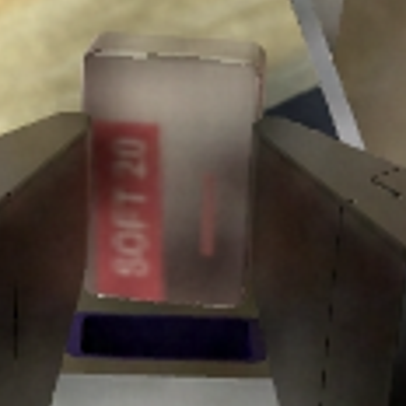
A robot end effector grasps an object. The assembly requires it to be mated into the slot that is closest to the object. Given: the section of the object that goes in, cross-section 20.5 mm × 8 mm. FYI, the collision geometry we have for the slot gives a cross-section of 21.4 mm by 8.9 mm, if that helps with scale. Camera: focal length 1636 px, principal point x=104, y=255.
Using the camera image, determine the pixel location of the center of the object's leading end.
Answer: x=166, y=290
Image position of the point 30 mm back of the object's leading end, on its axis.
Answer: x=175, y=59
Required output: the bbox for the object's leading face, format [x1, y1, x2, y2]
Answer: [80, 269, 250, 313]
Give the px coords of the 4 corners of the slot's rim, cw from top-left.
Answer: x=82, y=315, x=249, y=320, x=253, y=359, x=79, y=354
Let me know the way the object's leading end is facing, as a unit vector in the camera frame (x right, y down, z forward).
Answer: [-0.02, 0.90, 0.44]
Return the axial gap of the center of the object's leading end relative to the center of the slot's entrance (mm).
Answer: 6.9 mm
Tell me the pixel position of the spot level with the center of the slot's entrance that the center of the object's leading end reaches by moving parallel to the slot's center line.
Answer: x=164, y=337
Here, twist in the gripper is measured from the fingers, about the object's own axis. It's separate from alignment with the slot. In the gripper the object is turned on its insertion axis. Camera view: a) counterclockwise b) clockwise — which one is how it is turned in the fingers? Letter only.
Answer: b
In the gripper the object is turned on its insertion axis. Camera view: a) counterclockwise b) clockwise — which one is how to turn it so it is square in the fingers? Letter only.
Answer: a
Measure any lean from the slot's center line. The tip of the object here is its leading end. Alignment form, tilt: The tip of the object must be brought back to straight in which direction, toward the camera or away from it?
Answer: The tip must be brought back 5° away from the camera.
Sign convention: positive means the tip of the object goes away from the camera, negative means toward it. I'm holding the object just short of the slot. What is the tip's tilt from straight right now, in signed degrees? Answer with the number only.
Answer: -5
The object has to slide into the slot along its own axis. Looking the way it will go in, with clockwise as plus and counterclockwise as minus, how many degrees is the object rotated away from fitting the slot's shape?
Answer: +8°
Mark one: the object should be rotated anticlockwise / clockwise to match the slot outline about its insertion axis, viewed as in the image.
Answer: anticlockwise
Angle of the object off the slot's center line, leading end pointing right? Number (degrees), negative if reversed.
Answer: 0
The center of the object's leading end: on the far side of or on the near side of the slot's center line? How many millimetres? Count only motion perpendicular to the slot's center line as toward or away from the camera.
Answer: Near side, 0.1 mm
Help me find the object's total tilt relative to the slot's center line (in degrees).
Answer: 5°
